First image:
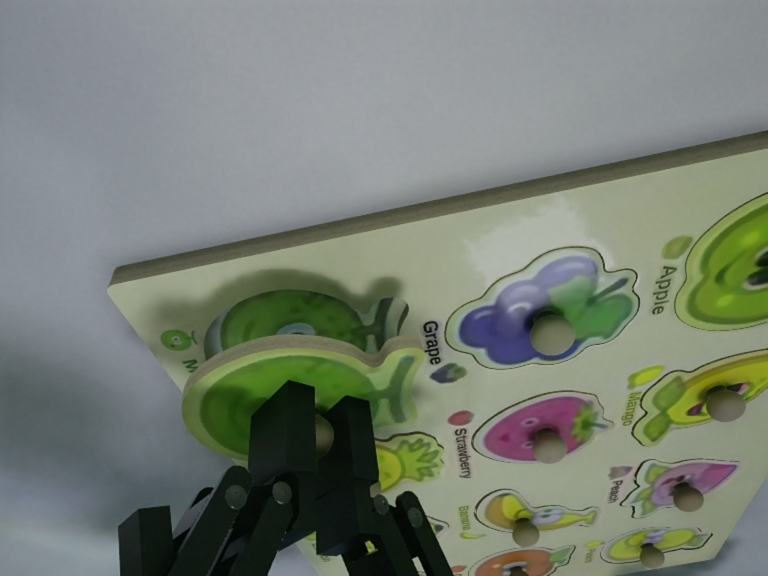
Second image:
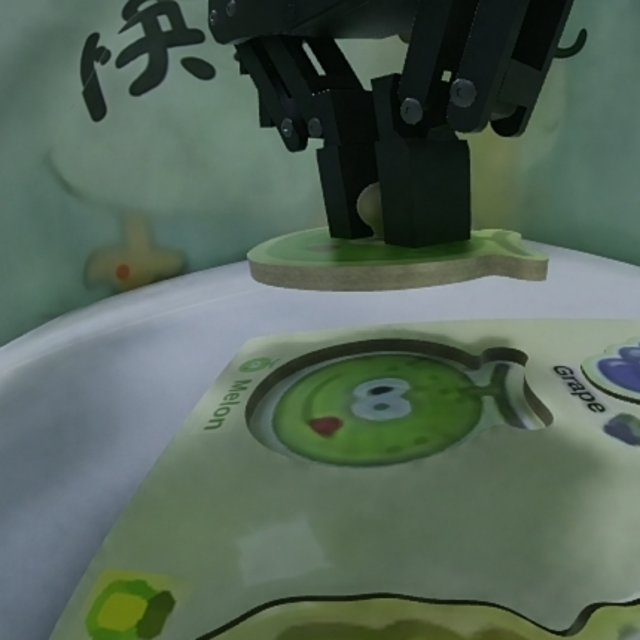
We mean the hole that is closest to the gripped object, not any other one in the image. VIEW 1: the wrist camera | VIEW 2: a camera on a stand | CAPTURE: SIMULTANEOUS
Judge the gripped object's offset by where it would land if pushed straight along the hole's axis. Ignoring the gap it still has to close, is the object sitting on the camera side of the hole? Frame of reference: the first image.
Yes

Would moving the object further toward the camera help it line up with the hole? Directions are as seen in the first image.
No

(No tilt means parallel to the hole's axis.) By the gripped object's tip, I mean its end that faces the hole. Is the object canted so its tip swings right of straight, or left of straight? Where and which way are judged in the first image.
Left

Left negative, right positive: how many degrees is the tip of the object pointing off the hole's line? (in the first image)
-4°

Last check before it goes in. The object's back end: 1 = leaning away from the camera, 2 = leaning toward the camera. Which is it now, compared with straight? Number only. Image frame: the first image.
1

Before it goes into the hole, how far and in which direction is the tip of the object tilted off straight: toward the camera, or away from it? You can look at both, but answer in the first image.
4° toward the camera
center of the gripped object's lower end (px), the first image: (313, 393)
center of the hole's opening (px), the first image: (314, 351)
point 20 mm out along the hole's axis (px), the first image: (315, 407)
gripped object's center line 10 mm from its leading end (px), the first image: (316, 428)
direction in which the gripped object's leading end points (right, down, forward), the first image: [-0.17, -0.73, 0.66]
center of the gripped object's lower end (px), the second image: (404, 254)
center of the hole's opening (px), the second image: (404, 380)
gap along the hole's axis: 24 mm
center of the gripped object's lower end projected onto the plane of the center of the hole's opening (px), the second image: (410, 357)
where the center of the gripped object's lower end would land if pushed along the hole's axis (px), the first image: (312, 323)
